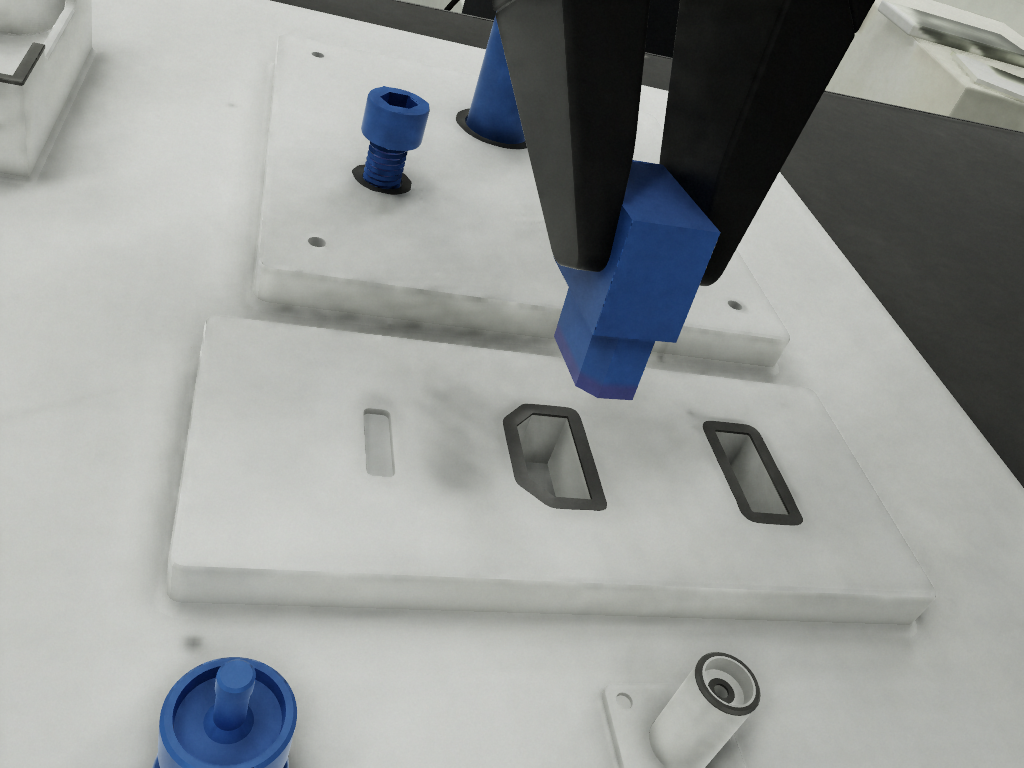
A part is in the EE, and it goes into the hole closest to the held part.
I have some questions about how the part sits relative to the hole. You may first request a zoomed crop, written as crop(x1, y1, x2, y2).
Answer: crop(200, 70, 740, 610)
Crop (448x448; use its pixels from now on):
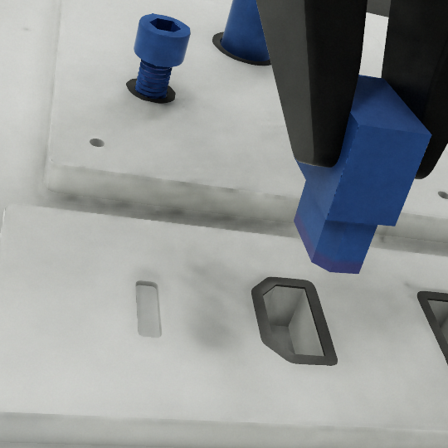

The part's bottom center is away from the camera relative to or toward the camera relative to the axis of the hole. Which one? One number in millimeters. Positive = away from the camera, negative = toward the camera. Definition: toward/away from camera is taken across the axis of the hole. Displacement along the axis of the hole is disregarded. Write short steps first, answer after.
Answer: Bottom at [322, 242], hole at [291, 318]
Gap along the axis ≈ 19.3 mm
Pushed straight in, it lands at [289, 318]
Its miss has a component of 1.3 px toward the camera
Scale that way ≈ 3.42 px/mm
Offset = 1.3 / 3.42 = 0.4 mm
Answer: -0.4

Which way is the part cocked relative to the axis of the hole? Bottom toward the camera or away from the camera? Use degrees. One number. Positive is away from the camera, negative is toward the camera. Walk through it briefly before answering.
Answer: If it were straight, the part would be seen about 55° from end-on
It's seen about 60° from end-on
Its back end leans 60 - 55 = 5° away from the camera, so its bottom points toward the camera
Answer: -5

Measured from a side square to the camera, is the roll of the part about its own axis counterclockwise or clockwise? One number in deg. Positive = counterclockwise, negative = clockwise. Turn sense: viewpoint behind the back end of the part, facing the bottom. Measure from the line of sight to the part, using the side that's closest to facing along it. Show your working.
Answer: Across its bottom, its midline runs from [301, 240] to [343, 244]
Square to the camera, that would run from [301, 235] to [344, 250]
So it's rolled about 26° counterclockwise
Answer: 26

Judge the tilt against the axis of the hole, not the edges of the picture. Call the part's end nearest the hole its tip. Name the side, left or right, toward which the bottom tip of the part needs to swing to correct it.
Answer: left

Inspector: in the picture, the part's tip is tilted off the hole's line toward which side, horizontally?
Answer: Right
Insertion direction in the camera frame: [-0.28, 0.74, 0.61]
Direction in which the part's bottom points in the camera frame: [-0.23, 0.81, 0.54]
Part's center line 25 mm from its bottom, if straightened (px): [375, 121]
